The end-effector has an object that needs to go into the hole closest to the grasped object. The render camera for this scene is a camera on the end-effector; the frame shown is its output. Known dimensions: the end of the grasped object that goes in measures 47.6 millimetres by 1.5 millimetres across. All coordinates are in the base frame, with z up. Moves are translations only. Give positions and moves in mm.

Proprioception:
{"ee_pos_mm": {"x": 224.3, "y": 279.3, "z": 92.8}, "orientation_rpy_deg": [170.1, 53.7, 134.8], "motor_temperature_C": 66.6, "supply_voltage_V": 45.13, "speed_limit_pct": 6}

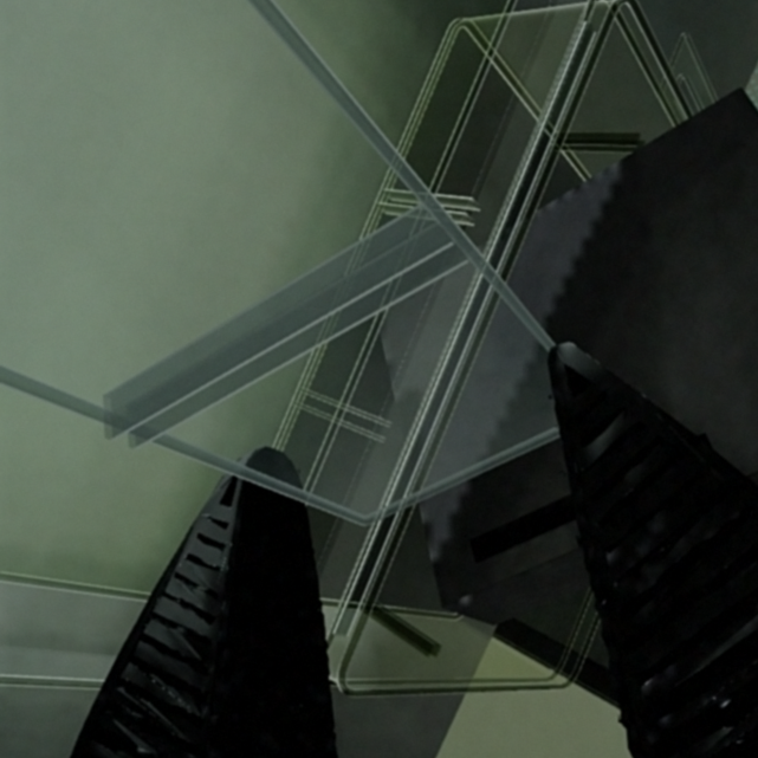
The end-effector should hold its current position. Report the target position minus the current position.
{"x": 0.0, "y": 0.0, "z": 0.0}
